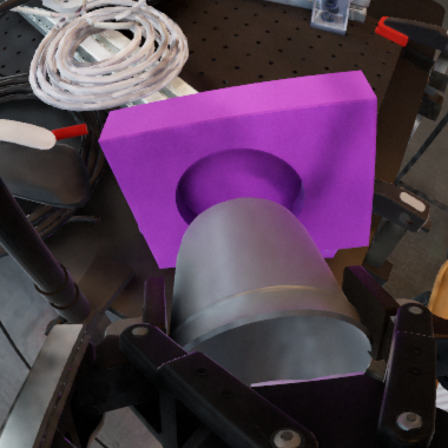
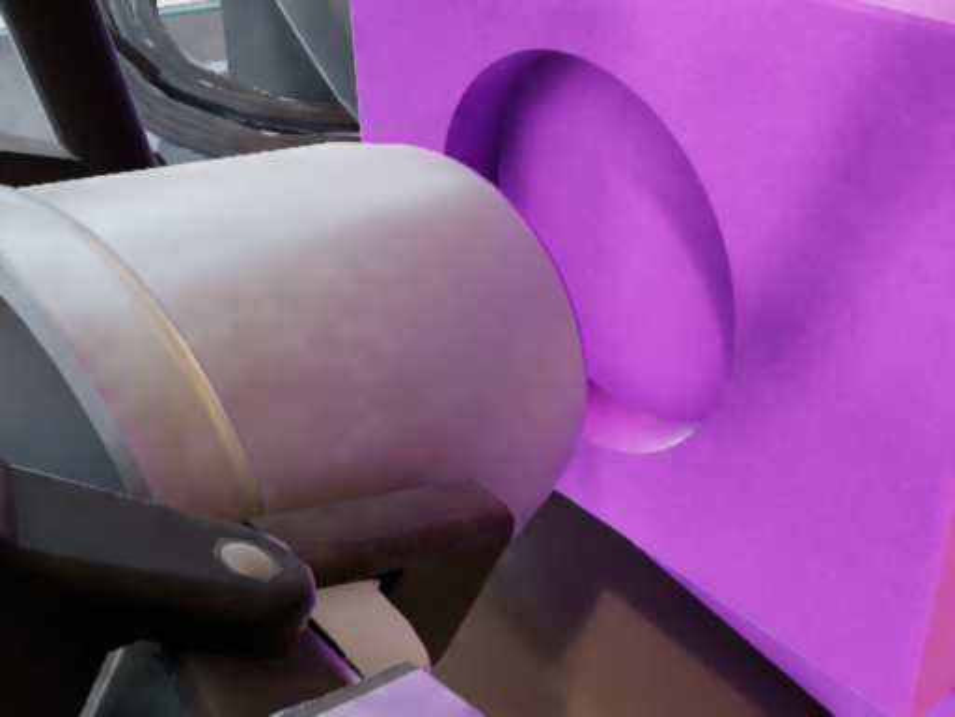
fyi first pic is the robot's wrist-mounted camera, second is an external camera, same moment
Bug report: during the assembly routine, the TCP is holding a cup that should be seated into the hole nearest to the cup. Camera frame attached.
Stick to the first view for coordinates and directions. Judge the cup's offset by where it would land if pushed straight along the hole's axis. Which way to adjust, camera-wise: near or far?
Near.

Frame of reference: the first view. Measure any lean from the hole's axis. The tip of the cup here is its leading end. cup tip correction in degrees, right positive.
8

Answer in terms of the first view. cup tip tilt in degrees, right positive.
-8

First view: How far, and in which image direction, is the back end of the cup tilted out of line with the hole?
8° to the right

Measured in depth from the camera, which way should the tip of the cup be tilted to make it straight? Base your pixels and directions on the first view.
Toward the camera

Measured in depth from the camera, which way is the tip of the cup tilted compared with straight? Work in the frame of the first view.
Away from the camera
